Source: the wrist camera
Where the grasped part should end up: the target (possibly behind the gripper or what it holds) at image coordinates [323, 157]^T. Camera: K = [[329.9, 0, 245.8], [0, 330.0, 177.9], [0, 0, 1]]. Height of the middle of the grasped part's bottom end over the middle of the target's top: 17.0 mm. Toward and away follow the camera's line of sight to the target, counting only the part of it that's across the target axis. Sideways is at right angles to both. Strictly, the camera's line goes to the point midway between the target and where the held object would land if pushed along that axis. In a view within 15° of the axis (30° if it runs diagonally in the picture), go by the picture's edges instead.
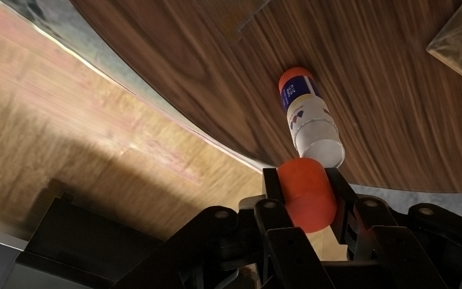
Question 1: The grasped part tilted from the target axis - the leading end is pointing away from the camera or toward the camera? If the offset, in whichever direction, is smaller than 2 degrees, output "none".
none

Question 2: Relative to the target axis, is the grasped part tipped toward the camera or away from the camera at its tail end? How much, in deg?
0 degrees

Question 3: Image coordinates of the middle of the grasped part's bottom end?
(299, 178)

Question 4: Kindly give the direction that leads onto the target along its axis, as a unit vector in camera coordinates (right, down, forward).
[-0.04, -0.63, 0.77]

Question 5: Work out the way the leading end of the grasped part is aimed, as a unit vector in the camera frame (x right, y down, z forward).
[-0.05, -0.63, 0.78]

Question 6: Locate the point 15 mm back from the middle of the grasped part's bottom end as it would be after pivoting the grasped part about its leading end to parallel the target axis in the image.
(304, 199)

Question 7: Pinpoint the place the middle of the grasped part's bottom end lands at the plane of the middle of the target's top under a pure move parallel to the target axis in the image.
(294, 159)

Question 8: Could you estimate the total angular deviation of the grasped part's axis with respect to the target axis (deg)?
1 degree
